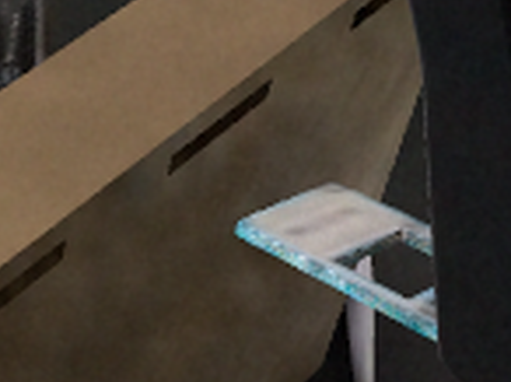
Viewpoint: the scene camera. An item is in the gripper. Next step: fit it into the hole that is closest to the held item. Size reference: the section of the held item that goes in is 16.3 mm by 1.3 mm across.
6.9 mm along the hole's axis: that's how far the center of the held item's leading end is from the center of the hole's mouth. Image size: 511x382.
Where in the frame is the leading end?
(282, 204)
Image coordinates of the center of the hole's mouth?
(221, 125)
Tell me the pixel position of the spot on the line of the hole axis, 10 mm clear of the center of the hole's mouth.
(308, 173)
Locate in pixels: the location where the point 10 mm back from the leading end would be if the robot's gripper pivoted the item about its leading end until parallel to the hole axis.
(369, 253)
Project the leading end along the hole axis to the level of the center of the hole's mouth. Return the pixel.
(225, 172)
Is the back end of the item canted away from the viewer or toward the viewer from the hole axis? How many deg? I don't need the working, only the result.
toward, 14°
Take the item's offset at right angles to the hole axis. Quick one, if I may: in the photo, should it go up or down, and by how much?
Up, 3.9 mm
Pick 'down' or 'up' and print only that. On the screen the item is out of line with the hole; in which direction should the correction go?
up
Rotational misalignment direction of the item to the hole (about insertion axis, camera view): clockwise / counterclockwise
clockwise
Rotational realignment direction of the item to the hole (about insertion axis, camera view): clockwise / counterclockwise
counterclockwise
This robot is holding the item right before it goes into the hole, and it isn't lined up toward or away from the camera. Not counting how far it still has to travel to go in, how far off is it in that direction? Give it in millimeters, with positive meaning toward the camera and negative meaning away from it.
-8.2 mm
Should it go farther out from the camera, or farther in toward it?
Farther in toward the camera, 8.2 mm.
